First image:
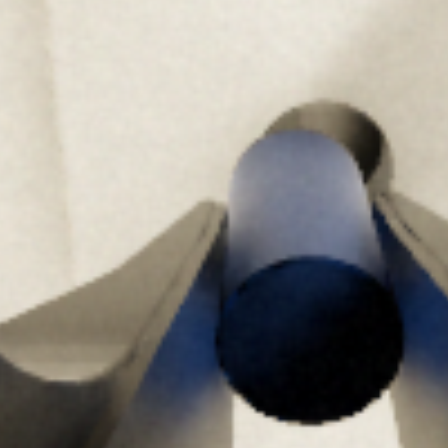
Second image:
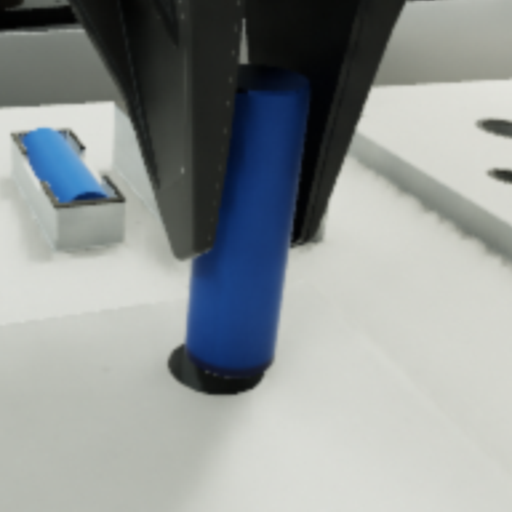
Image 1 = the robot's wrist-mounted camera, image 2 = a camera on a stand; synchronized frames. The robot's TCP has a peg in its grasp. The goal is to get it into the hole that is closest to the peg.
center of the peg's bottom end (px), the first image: (296, 190)
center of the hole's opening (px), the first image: (323, 168)
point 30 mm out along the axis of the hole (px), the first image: (336, 243)
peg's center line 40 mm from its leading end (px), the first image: (304, 304)
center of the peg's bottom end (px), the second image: (229, 353)
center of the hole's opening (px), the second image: (216, 365)
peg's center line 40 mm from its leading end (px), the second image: (253, 139)
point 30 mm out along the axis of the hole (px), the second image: (232, 208)
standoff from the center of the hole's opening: 0.3 mm
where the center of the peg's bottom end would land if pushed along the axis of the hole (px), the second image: (229, 354)
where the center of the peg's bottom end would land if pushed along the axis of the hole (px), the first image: (296, 189)

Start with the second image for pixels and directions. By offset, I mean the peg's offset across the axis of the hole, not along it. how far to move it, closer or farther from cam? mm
closer, 3.7 mm

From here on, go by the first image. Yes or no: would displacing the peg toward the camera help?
Yes
